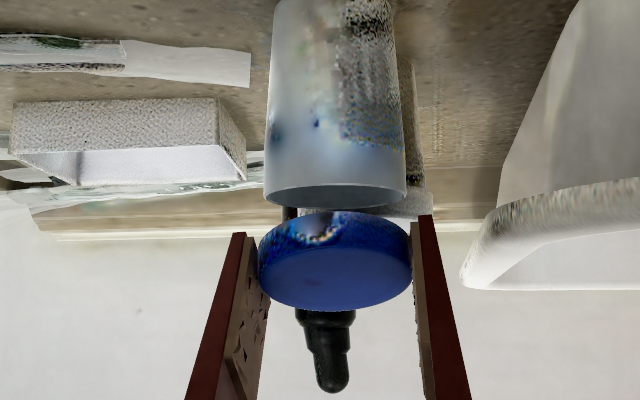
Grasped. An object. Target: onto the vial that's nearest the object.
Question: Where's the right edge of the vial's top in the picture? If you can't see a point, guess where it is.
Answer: (407, 197)
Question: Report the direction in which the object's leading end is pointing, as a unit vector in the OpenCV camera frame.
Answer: [-0.03, -0.85, 0.52]
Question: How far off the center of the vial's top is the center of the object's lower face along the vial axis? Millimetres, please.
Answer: 12.4 mm
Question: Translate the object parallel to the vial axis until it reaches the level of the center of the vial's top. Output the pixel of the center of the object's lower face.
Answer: (333, 203)
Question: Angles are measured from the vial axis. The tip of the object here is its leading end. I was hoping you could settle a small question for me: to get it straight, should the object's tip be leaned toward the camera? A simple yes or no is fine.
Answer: Yes
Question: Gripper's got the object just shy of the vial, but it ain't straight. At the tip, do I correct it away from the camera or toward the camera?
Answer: Toward
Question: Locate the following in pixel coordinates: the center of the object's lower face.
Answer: (334, 249)
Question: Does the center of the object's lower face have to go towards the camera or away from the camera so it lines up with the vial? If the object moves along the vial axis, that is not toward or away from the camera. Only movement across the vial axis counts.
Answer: Towards
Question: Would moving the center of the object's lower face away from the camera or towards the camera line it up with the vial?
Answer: Towards
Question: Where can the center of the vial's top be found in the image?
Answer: (334, 198)
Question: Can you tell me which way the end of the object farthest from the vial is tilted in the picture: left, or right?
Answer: Right
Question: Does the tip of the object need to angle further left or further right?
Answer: Further right
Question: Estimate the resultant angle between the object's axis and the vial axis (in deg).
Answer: 22
